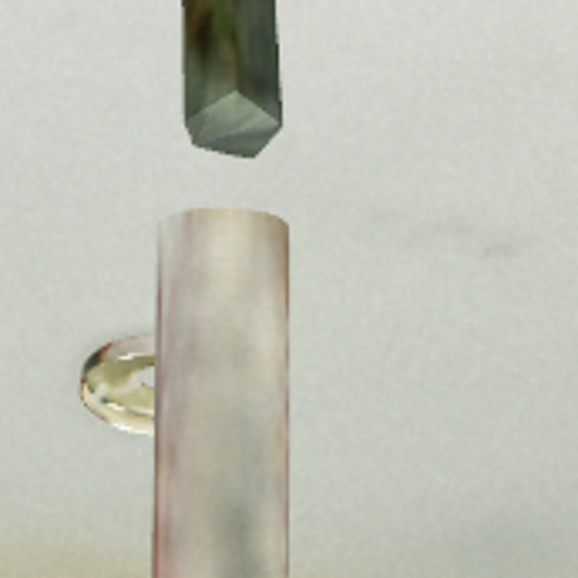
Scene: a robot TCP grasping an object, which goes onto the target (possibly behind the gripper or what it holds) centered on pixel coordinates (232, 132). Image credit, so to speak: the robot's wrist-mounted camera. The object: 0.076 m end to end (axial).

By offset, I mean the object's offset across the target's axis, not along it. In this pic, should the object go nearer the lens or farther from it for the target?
Nearer
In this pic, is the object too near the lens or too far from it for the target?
Too far
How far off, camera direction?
9 mm too far from the camera.
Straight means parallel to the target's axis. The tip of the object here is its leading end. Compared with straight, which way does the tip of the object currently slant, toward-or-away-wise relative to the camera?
Toward the camera
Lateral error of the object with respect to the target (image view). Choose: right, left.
Left
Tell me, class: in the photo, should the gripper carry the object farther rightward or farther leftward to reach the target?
It should carry it farther rightward.
